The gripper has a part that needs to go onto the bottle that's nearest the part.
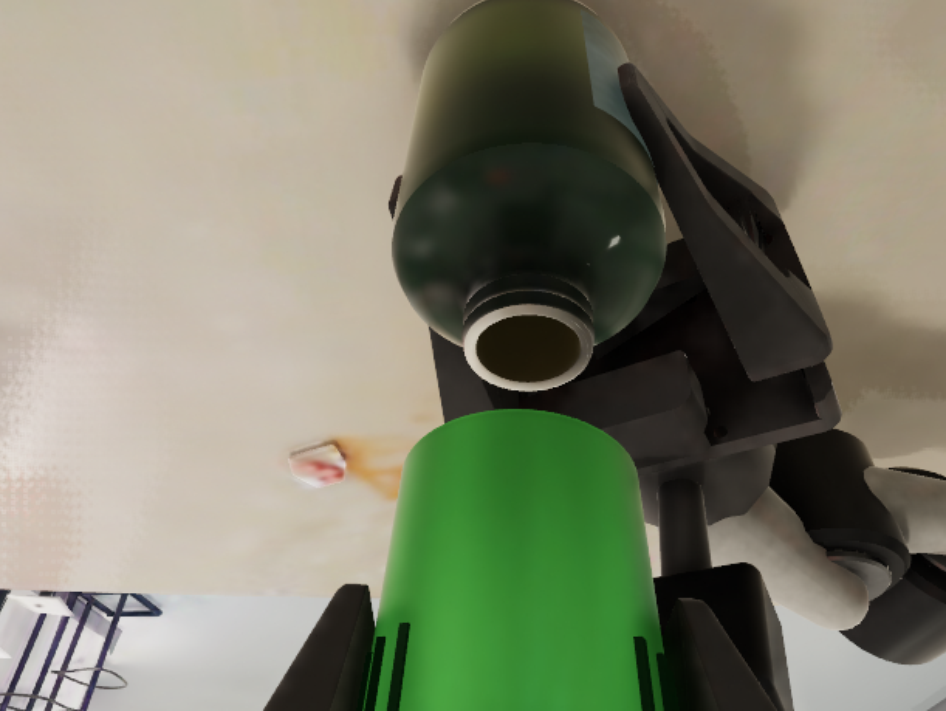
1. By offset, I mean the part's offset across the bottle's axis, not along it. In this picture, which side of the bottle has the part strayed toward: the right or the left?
It has strayed toward the left.

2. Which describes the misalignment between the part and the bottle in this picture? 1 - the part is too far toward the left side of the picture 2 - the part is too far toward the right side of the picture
1

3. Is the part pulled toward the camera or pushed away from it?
pulled

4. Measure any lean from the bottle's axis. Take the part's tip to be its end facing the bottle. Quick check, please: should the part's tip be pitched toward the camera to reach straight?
Yes
